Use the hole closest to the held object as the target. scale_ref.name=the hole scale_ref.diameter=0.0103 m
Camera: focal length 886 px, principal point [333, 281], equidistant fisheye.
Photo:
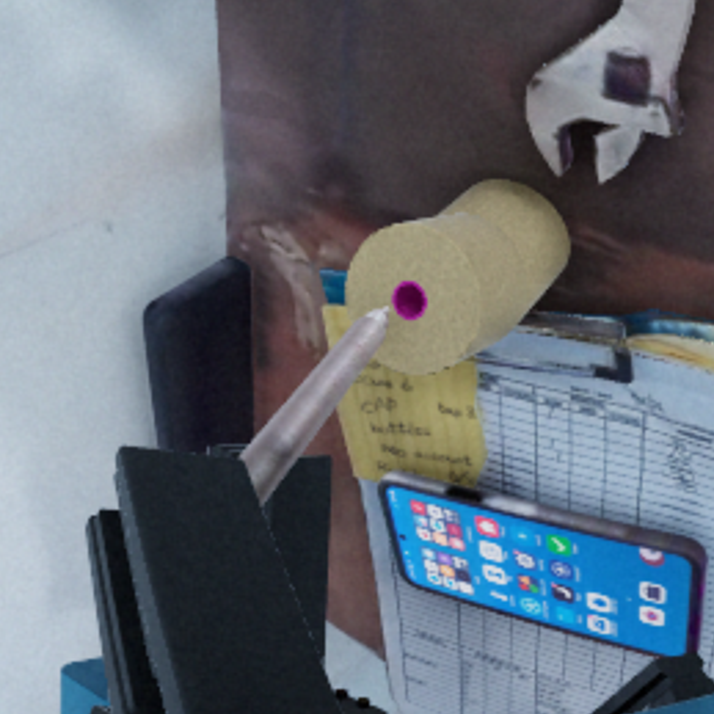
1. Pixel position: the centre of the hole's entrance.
[409, 300]
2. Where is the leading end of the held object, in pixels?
[387, 308]
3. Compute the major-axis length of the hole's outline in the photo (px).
33 px
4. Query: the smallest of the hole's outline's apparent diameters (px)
28 px
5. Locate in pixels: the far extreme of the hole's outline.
[396, 305]
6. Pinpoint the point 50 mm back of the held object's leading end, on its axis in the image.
[335, 373]
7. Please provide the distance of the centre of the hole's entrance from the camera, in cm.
28.2 cm
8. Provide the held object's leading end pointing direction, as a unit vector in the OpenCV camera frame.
[0.32, -0.30, 0.90]
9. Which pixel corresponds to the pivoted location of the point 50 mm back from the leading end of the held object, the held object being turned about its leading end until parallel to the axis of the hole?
[289, 341]
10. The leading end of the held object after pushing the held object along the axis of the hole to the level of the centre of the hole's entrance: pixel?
[414, 299]
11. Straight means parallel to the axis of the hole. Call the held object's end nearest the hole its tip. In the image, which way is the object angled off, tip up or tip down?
Tip up
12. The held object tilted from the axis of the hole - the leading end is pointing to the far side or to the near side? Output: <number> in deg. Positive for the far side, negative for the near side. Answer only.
11
